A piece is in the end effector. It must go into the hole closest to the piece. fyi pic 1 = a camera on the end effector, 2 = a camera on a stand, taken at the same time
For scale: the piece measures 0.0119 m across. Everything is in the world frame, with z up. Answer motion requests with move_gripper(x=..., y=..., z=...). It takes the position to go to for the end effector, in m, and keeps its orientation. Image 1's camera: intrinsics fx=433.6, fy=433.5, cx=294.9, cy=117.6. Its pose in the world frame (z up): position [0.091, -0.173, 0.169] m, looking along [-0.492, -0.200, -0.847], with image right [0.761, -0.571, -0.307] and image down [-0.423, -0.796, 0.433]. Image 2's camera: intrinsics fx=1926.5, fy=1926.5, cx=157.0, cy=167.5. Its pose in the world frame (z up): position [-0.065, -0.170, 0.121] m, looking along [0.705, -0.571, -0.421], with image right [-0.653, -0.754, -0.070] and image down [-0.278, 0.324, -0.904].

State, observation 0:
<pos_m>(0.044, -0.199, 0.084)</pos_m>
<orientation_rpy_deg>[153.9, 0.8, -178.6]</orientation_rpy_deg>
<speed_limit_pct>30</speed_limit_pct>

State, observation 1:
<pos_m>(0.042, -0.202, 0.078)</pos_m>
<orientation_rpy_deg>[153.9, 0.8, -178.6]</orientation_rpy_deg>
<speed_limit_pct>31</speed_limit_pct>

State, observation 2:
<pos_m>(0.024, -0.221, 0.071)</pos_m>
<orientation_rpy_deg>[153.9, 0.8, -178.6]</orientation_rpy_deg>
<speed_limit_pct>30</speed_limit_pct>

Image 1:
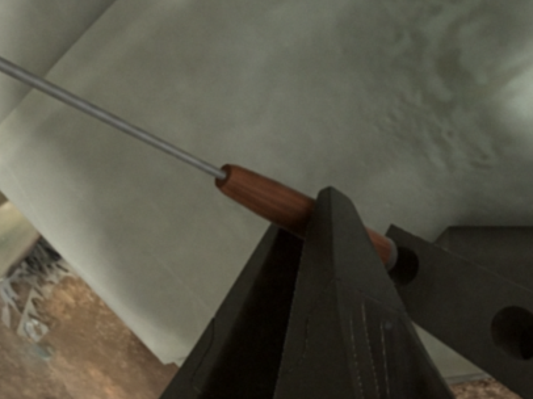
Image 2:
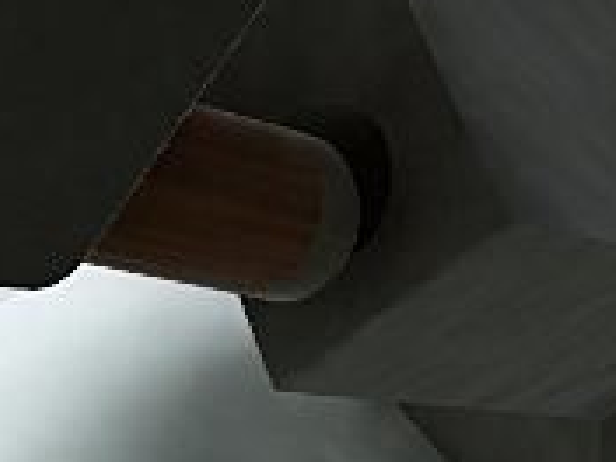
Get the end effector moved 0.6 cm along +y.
move_gripper(x=0.024, y=-0.215, z=0.071)
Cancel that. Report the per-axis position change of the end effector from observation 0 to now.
(-0.020, -0.022, -0.013)
